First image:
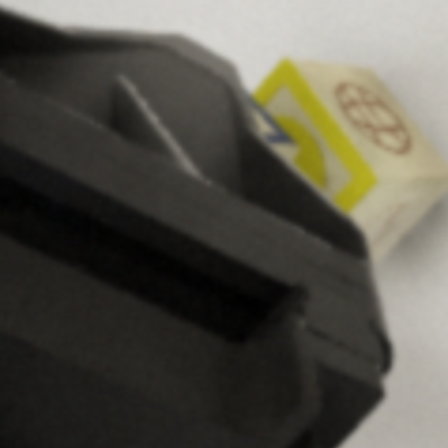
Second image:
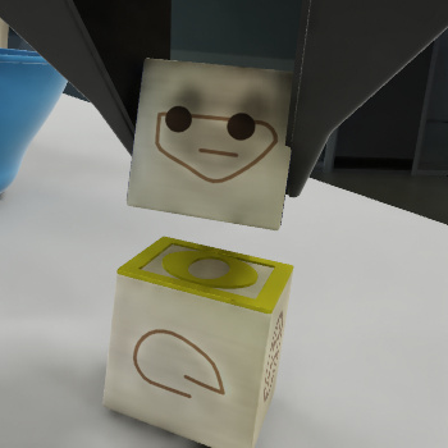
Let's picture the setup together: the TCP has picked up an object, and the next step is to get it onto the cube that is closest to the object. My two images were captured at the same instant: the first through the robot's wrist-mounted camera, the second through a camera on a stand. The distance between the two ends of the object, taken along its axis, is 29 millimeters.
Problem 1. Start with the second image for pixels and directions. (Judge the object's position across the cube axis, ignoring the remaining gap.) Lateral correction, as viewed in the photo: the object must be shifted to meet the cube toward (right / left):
Right
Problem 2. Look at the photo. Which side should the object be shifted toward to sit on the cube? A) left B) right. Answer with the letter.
B
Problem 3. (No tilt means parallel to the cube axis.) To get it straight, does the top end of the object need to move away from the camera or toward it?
Toward
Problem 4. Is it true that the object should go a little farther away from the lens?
No
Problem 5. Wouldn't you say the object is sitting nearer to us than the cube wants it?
No
